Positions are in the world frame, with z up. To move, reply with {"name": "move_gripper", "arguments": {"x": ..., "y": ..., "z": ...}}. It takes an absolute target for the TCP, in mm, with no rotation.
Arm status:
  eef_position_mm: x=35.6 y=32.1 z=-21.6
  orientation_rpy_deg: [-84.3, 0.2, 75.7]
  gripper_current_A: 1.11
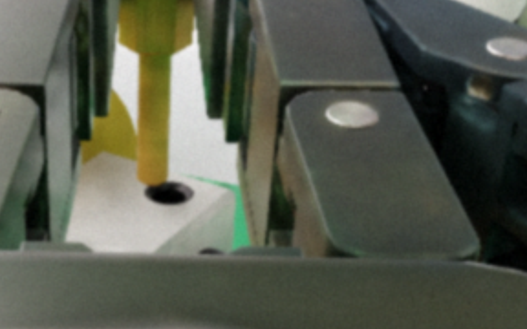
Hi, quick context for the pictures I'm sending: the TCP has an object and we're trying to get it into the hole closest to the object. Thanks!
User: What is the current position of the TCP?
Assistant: x=35.6 y=32.1 z=-21.6
